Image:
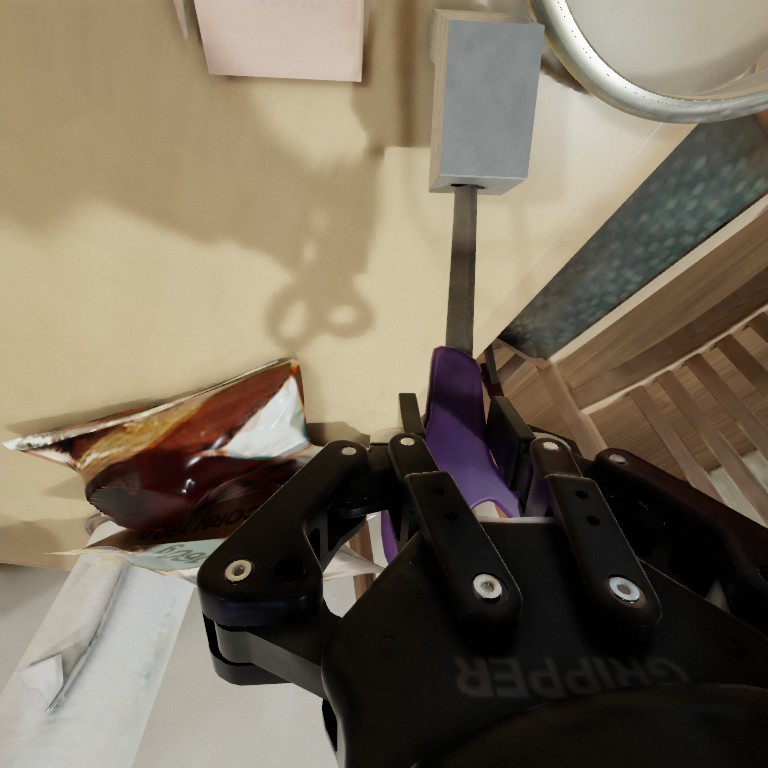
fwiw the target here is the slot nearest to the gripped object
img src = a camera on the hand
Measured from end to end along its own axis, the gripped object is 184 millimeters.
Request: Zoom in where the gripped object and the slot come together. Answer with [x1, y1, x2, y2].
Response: [390, 160, 530, 300]
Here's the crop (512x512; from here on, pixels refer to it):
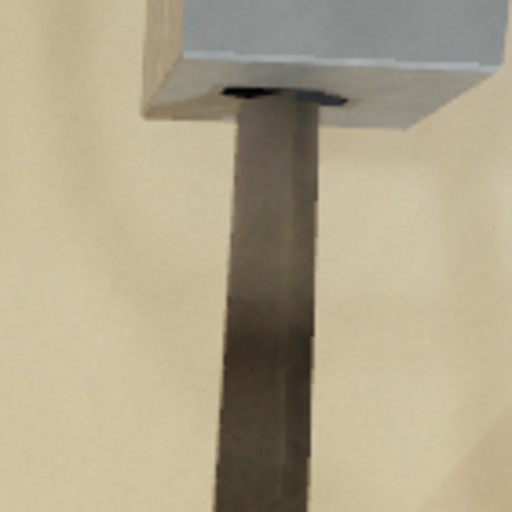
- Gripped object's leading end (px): (279, 94)
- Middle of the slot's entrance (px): (284, 96)
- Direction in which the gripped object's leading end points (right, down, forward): [0.00, -0.99, -0.16]
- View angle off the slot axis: 78 degrees
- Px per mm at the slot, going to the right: 9.1
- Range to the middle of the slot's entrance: 18.3 cm
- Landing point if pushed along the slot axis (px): (279, 88)

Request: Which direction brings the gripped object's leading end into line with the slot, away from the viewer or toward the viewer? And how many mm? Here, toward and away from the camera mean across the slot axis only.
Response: Away, 4 mm

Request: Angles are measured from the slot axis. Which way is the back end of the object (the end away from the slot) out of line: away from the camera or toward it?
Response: Toward it

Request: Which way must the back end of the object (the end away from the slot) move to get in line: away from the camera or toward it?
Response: Away from the camera

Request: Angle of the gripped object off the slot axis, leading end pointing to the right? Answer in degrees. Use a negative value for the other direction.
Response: -3

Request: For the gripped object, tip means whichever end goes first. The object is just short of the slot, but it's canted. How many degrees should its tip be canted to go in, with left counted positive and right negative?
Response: -3°
